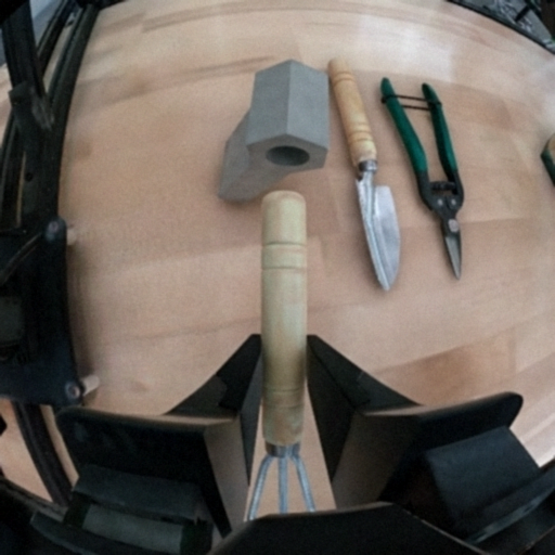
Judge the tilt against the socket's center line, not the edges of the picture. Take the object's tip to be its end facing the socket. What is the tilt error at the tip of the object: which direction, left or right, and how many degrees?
Left, 3.5°
